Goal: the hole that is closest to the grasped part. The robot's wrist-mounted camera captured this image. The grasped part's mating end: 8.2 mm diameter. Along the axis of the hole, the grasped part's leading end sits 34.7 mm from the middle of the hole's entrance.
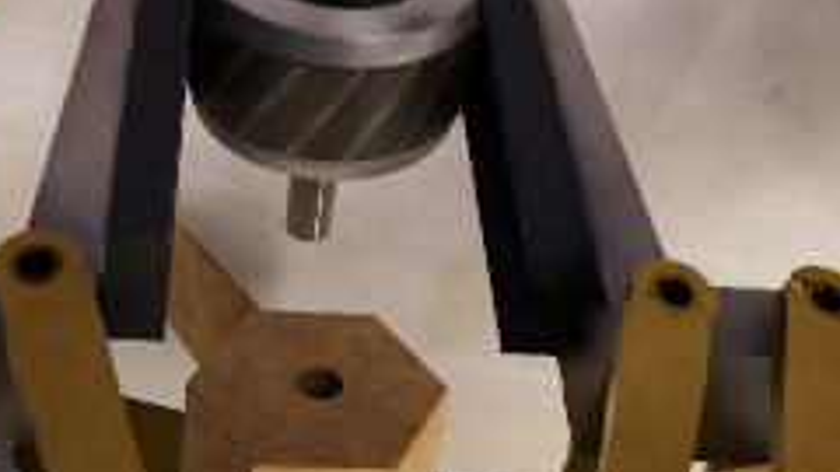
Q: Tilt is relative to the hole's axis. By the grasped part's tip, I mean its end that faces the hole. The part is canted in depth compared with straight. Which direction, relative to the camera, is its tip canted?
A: Away from the camera
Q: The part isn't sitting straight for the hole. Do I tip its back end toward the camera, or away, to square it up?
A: Away
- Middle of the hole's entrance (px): (319, 383)
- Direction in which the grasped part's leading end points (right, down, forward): [-0.10, 0.84, 0.53]
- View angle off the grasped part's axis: 48°
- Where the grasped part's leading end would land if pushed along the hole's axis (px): (292, 384)
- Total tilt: 7°
